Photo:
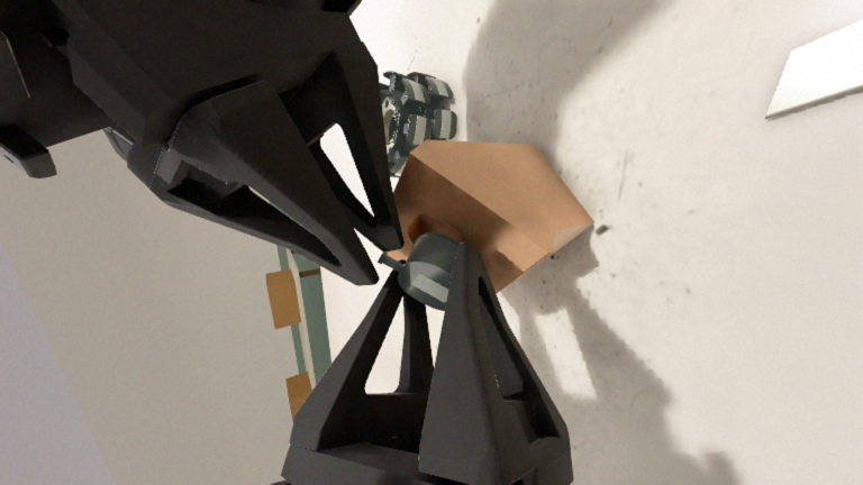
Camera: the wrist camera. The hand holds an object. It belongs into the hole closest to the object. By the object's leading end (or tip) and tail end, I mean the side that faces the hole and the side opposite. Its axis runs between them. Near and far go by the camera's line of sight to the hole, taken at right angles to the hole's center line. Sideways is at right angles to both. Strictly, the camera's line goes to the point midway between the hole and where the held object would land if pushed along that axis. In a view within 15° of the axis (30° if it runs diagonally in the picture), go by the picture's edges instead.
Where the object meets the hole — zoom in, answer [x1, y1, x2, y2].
[390, 190, 530, 330]
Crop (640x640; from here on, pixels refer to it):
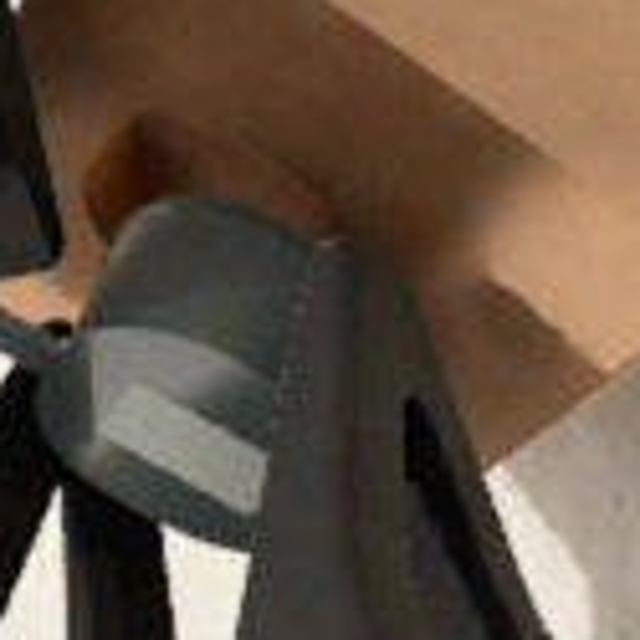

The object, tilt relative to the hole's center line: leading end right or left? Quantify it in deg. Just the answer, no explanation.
8.2° left

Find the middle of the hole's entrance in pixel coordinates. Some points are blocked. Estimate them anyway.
(213, 233)

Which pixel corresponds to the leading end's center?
(247, 309)

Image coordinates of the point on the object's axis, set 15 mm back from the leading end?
(209, 410)

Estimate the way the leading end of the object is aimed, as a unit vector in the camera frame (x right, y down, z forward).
[0.29, -0.64, 0.71]

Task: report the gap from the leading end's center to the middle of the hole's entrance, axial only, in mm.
8

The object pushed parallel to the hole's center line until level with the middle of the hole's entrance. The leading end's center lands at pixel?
(275, 264)

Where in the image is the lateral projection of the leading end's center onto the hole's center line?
(182, 277)

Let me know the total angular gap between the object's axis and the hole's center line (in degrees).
8.7
